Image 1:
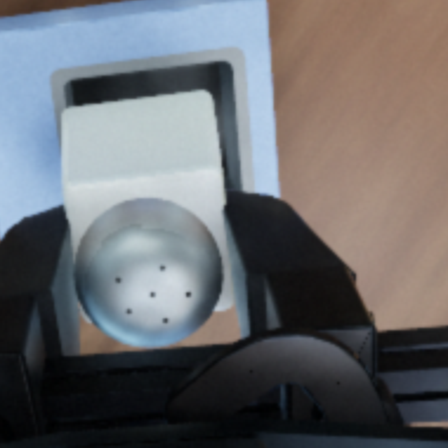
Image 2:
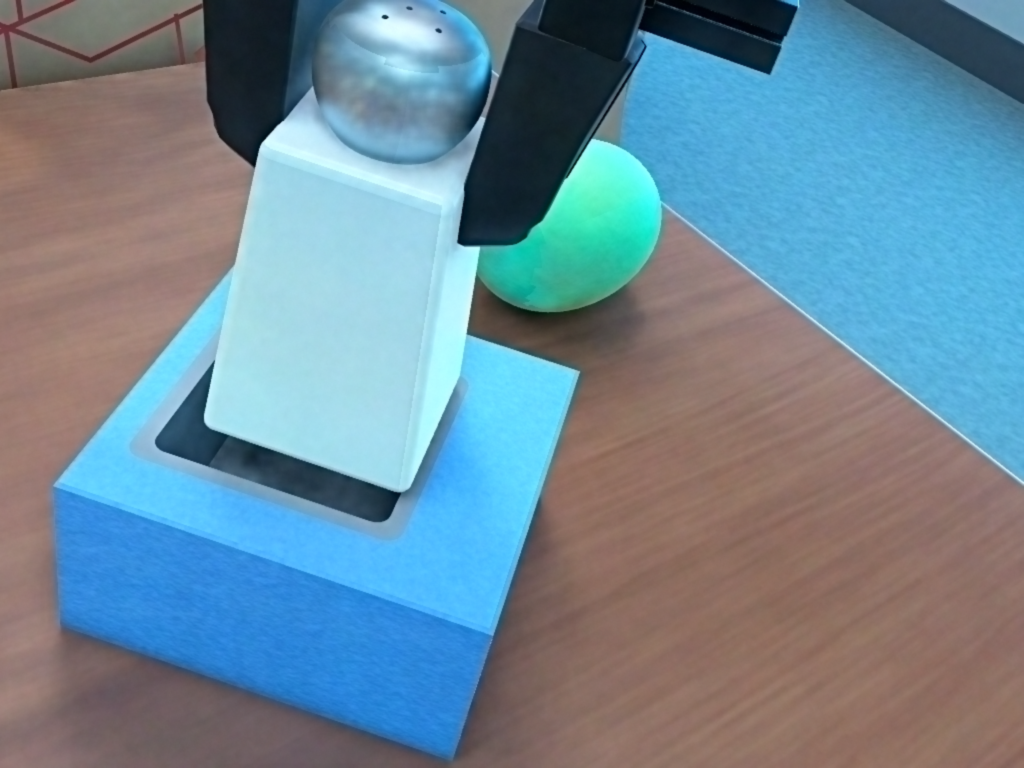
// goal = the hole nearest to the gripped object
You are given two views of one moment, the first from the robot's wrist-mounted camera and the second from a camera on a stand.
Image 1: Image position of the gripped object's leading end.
(143, 166)
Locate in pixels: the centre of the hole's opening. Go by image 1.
(155, 147)
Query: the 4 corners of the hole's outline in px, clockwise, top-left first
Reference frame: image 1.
(62, 80), (232, 59), (244, 212), (83, 230)
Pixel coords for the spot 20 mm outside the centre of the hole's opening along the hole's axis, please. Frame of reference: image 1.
(160, 171)
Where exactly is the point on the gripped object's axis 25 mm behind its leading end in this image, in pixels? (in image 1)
(146, 198)
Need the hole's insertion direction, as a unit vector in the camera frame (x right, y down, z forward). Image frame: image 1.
[0.04, -0.29, 0.96]
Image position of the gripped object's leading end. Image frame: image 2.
(337, 400)
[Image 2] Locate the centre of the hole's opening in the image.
(311, 413)
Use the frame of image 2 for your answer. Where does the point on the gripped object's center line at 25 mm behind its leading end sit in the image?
(357, 289)
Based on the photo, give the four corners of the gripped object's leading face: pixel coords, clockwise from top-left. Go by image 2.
(278, 313), (461, 374), (405, 499), (198, 428)
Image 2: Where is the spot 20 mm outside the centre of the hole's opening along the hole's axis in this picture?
(323, 324)
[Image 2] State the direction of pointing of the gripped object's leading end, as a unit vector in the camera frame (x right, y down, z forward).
[-0.22, 0.73, 0.64]
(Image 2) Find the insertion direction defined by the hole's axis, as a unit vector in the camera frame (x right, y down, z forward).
[-0.21, 0.75, 0.63]
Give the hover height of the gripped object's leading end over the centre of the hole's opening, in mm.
1
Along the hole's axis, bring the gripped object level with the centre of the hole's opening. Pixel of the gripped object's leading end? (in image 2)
(337, 405)
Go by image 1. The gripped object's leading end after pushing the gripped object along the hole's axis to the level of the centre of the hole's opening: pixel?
(143, 164)
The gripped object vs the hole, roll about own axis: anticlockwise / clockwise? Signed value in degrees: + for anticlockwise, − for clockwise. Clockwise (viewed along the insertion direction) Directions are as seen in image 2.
1
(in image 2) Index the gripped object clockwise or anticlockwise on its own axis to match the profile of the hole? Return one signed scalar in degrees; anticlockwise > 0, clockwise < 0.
-1
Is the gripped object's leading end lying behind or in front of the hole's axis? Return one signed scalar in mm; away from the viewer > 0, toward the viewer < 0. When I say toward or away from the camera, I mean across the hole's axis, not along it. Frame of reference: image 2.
3
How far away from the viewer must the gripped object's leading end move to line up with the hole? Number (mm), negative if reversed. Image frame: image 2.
-3
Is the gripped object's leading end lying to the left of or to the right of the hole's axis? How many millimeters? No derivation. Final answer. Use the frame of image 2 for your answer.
4 mm right
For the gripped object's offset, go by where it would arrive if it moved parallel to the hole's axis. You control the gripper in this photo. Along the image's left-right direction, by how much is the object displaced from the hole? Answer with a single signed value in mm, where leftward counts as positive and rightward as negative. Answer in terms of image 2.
-4 mm
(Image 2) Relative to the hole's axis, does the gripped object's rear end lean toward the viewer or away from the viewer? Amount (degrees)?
1° toward
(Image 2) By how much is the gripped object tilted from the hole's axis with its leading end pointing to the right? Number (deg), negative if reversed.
-1
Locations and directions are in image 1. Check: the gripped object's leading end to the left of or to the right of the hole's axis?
left
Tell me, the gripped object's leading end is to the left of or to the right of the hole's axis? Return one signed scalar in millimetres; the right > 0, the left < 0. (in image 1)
-4
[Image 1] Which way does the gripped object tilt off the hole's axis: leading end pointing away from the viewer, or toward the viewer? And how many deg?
1° away
